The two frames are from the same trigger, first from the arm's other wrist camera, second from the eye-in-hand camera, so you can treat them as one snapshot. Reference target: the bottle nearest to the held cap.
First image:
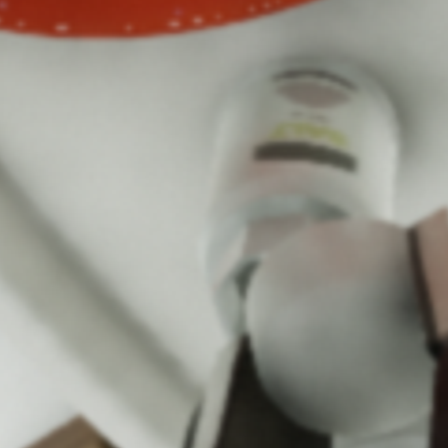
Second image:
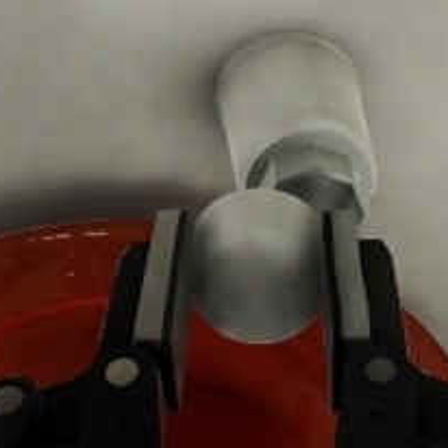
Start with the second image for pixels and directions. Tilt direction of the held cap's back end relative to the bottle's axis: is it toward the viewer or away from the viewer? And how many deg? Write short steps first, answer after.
Leading end at (259, 251)
10 mm back along its center line: (258, 278)
If it were straight, that would be at (262, 279)
The difference has a component of 2.3 px toward the viewer
At about 3.81 px/mm, that's 2.3 / 3.81 = 0.6 mm
Its back end leans asin(0.6 / 10) = 3° that way, so its leading end points away from the viewer
Answer: Toward, 3°

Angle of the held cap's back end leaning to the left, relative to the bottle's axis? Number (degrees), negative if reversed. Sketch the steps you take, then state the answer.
Leading end at (259, 251)
10 mm back along its center line: (258, 278)
If it were straight, that would be at (262, 279)
The difference has a component of 3.9 px to the left
At about 4.69 px/mm, that's 3.9 / 4.69 = 0.8 mm
Its back end leans asin(0.8 / 10) = 5° that way, so its leading end points to the right
Answer: 5

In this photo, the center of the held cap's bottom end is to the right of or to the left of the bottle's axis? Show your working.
Leading end at (259, 251), bottle at (315, 215)
Gap along the axis ≈ 10.9 mm
Pushed straight on, it lands at (256, 223)
Its miss has a component of 59.3 px to the left
Scale that way ≈ 4.22 px/mm
Offset = 59.3 / 4.22 = 14.1 mm
Answer: Left
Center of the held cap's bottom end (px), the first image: (350, 307)
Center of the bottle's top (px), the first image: (288, 310)
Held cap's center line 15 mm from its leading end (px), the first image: (362, 371)
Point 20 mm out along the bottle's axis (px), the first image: (280, 390)
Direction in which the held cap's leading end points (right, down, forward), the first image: [-0.15, -0.38, 0.91]
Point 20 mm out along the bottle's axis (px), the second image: (327, 268)
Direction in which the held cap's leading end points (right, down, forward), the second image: [0.04, -0.35, 0.93]
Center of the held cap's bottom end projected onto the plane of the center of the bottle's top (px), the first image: (350, 267)
